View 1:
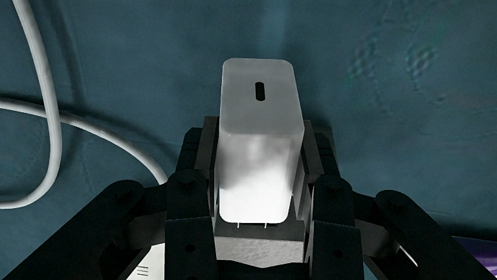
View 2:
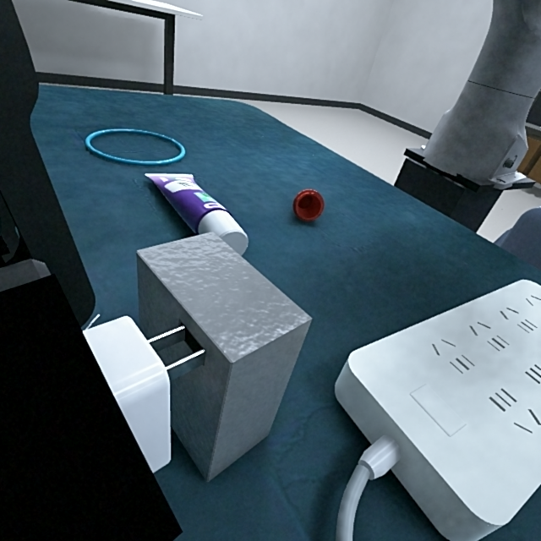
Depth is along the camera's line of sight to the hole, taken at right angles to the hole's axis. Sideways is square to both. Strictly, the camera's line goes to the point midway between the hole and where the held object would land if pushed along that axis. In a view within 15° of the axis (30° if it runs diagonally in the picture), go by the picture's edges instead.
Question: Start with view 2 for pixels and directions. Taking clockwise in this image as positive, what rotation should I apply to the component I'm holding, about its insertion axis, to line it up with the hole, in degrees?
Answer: +4°

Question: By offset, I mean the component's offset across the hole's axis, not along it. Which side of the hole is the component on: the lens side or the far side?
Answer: the lens side

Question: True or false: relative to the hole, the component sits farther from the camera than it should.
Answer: False

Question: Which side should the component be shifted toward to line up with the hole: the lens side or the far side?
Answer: the far side

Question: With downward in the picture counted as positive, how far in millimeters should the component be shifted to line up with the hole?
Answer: -1.1 mm

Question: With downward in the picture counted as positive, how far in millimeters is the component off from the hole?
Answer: +1.1 mm
